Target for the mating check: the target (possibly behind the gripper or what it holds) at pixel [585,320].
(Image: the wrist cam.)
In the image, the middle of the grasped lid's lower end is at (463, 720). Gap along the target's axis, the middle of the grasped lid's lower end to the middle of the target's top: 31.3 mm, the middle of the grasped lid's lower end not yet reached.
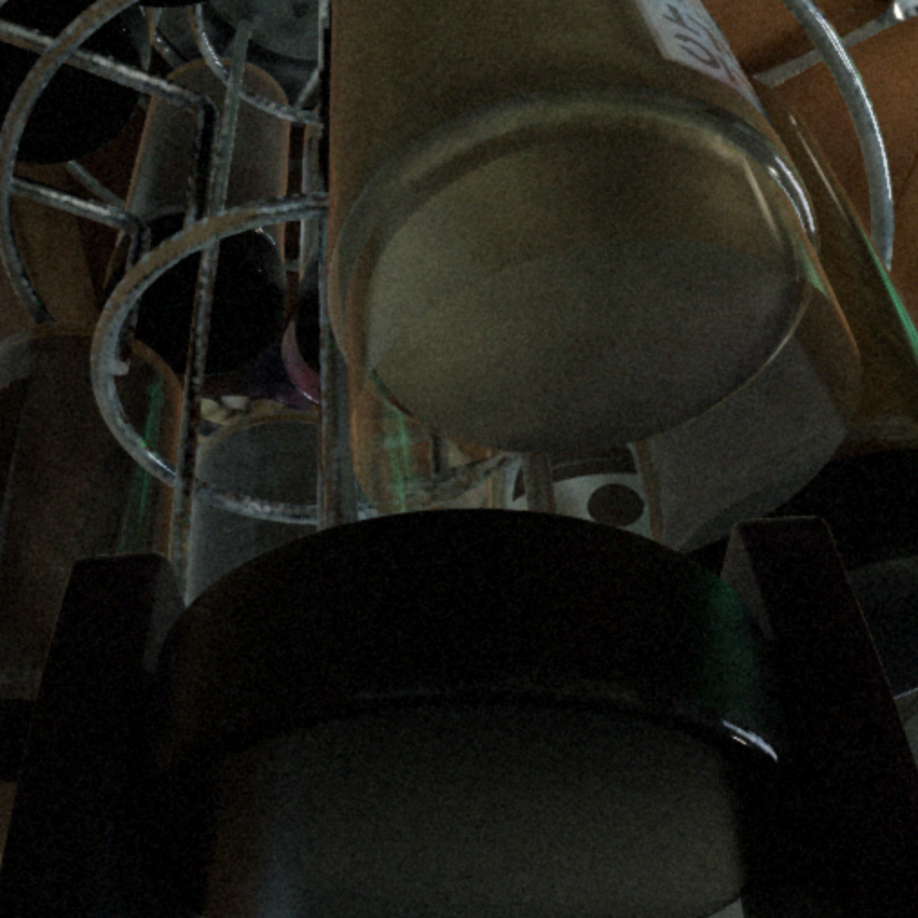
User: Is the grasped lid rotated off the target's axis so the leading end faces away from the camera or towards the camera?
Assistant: Away
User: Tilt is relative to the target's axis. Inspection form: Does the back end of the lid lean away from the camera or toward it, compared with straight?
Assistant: The back end leans 10° toward the camera.
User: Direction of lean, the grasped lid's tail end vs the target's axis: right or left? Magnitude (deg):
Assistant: 2 degrees left
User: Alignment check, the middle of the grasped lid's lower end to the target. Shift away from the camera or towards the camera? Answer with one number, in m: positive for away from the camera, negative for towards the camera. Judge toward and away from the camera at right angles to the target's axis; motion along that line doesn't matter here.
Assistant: -0.0065
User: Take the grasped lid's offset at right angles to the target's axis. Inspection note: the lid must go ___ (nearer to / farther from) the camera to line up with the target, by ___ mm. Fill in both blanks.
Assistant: Nearer to, 6.5 mm
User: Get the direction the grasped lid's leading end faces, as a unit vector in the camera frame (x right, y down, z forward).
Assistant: [0.00, -0.74, 0.67]
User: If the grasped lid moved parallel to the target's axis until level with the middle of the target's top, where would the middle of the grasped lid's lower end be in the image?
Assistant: (433, 394)
